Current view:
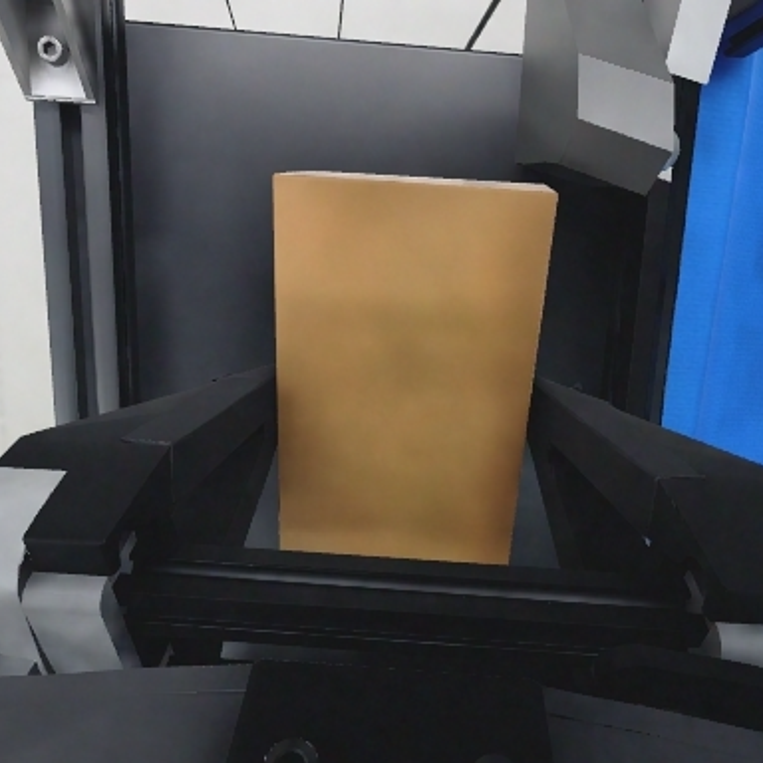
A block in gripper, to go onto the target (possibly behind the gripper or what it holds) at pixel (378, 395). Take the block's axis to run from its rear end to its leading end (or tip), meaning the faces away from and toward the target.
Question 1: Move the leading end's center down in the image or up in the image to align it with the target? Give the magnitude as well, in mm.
down, 14.3 mm
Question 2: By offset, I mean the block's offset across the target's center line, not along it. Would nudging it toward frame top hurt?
Yes
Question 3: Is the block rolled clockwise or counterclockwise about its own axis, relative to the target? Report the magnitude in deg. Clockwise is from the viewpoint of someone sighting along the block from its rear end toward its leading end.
clockwise, 1°
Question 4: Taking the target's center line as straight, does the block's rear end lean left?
yes
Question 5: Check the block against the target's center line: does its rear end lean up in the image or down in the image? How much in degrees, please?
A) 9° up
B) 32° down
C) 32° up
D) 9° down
D
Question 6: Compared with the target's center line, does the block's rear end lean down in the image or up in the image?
down
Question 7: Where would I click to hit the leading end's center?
(411, 369)
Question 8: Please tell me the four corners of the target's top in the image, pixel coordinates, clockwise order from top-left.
(124, 18), (639, 55), (571, 682), (152, 690)
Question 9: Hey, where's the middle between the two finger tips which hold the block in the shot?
(408, 385)
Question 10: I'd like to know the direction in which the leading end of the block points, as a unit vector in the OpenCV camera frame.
[0.05, -0.35, 0.94]
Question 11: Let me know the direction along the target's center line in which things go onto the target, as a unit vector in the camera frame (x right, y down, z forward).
[-0.08, -0.19, 0.98]
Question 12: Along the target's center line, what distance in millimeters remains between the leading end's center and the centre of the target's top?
Can't tell exactly when looking along the axis: roughly 23 to 45 mm. A look from the side would settle it.
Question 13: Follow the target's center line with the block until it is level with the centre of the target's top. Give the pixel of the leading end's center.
(399, 354)
